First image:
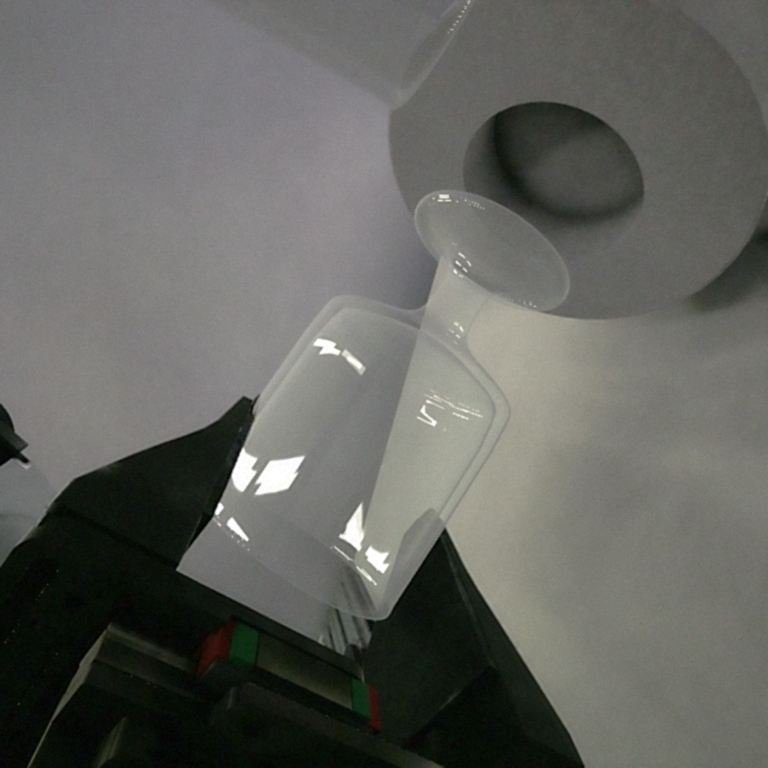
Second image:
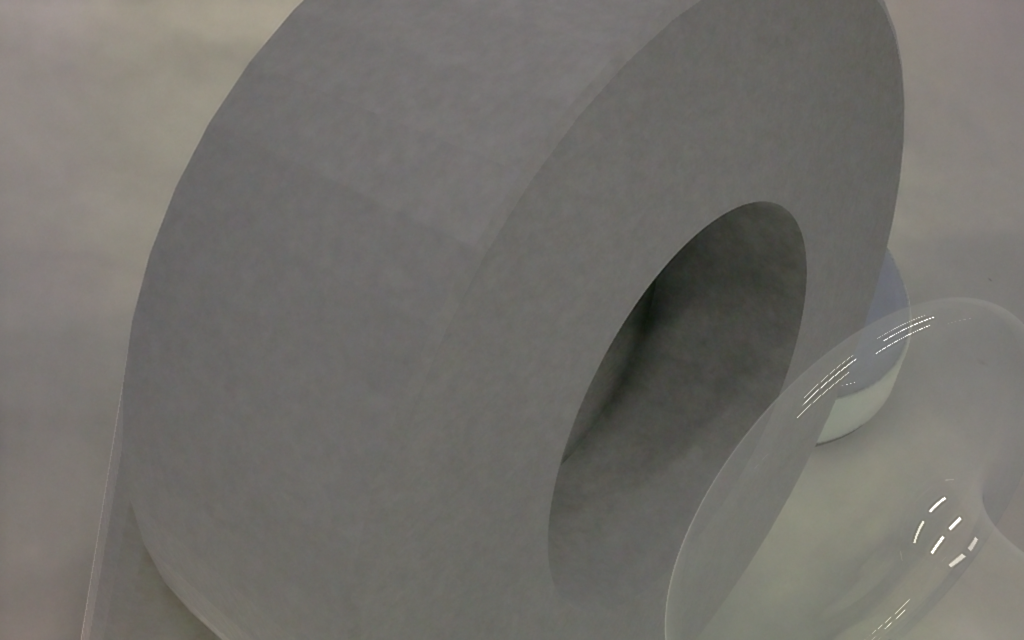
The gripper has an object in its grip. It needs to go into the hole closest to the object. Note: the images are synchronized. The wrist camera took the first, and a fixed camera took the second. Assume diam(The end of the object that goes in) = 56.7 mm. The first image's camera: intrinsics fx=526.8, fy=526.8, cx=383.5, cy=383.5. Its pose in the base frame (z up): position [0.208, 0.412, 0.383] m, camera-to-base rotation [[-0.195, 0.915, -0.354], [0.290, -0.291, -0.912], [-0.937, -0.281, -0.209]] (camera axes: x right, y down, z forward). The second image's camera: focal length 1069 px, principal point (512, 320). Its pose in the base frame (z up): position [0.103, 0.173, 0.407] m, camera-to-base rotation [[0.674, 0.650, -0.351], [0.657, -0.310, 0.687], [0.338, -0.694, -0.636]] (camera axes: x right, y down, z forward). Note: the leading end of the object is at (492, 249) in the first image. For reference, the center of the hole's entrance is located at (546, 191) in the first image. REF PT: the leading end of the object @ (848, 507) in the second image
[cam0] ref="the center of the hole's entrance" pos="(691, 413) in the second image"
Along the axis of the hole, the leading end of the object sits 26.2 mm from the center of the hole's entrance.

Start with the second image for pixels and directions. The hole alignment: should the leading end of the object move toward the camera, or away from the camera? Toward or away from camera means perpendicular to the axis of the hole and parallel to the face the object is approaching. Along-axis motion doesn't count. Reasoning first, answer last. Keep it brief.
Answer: The second image: leading end at (848, 507), hole at (691, 413)
The first image: leading end at (492, 249), hole at (546, 191)
Let g be the gap along the axis, d the offset away from the second image's camera, and s the offset downward in the second image
s ≈ 1.4 mm
In the second image it looks 20.9 mm out along the axis: 0.93 g + 0.38 d = 20.9
In the first image it looks 22.7 mm out along the axis: 0.66 g - 0.53 d + 0.54 s = 22.7
Solving: g = 26.1 mm, d = -8.9 mm
Answer: away

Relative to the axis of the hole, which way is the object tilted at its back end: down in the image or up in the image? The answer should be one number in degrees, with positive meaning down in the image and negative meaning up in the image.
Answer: +10

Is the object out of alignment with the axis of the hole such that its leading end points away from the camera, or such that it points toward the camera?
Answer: away

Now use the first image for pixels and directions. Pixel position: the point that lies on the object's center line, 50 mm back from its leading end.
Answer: (409, 374)

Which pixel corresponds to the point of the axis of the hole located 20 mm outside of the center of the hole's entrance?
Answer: (522, 230)

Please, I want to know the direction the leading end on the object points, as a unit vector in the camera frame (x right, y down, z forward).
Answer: [0.55, -0.82, 0.12]

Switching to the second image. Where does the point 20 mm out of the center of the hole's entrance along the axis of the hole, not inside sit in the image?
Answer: (823, 481)

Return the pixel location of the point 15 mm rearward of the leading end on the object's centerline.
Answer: (953, 589)

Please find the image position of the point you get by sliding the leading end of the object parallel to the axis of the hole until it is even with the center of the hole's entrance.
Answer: (662, 411)

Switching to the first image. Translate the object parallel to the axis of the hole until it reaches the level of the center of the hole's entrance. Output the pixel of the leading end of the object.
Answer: (523, 199)

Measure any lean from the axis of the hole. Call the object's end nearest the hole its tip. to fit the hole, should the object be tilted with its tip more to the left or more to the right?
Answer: left
